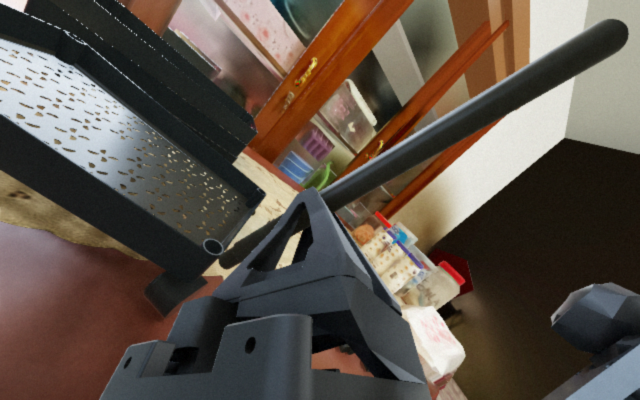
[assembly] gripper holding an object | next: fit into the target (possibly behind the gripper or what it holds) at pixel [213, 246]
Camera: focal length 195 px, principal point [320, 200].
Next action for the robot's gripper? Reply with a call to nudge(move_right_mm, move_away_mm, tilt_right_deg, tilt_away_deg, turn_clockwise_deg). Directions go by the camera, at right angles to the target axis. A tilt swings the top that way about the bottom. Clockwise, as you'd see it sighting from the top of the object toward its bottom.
nudge(-14.6, 9.2, -13, 7, 0)
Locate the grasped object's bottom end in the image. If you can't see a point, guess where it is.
[225, 261]
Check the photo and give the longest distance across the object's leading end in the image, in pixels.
17 px
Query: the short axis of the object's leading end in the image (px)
14 px
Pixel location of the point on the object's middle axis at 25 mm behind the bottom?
[249, 247]
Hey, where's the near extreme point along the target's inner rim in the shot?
[209, 251]
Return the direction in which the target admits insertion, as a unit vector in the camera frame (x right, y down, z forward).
[-0.69, 0.70, 0.19]
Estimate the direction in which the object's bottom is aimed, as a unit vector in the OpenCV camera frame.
[-0.83, 0.50, 0.25]
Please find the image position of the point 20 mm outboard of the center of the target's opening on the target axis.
[228, 230]
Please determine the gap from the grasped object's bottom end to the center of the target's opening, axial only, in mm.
3 mm
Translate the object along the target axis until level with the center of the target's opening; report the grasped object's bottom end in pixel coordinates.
[223, 264]
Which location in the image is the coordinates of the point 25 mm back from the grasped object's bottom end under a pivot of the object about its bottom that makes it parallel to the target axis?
[245, 240]
